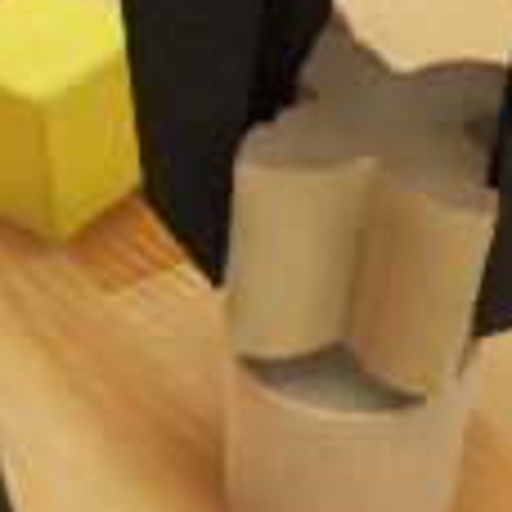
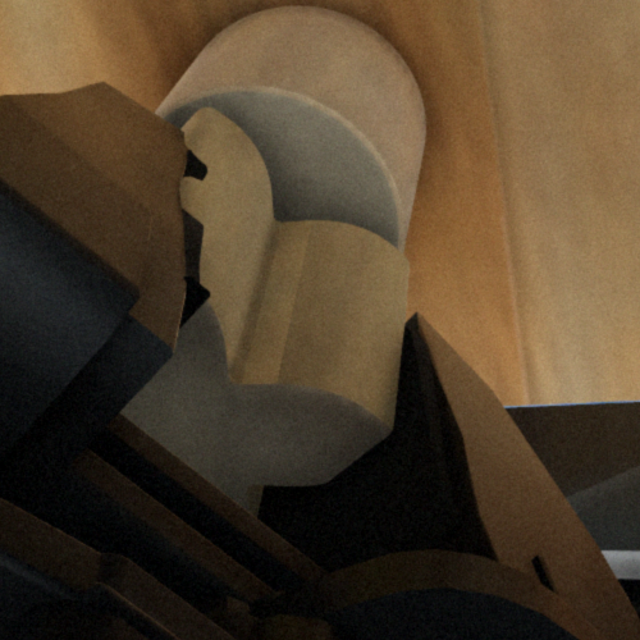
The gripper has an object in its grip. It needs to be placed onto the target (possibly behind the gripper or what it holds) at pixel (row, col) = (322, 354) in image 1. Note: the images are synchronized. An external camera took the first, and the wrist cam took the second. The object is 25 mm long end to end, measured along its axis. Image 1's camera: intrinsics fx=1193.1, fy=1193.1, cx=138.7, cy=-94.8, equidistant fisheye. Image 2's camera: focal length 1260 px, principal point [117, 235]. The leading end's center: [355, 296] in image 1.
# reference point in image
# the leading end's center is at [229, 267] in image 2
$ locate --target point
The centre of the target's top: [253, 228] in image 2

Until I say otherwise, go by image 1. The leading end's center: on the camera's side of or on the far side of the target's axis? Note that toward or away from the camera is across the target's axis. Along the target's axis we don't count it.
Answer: Camera's side
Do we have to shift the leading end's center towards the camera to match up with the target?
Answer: No
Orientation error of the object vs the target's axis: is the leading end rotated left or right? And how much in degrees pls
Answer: 4° left
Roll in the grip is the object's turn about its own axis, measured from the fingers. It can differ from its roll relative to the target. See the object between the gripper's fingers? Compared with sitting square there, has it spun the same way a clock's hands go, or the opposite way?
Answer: It has spun the opposite way to a clock's hands, by 2°.
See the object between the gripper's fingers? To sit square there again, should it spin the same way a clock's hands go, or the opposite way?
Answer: It should spin the same way as a clock's hands, by 2°.
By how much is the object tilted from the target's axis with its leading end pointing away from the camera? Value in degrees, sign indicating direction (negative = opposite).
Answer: 3
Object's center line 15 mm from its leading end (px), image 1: [374, 193]
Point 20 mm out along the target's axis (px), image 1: [365, 183]
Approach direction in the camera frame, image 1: [0.05, 0.91, 0.41]
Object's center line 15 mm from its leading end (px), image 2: [201, 358]
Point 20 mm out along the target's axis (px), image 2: [207, 326]
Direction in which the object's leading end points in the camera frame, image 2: [0.23, -0.49, 0.84]
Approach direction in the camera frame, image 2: [0.28, -0.42, 0.87]
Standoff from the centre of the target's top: 5.8 mm
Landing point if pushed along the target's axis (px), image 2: [241, 241]
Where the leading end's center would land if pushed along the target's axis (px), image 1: [352, 334]
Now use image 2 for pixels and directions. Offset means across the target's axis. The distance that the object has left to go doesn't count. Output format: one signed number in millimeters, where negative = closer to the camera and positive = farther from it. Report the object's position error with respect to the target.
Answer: 1.9
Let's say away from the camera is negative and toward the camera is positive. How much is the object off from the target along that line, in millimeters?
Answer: -1.9 mm
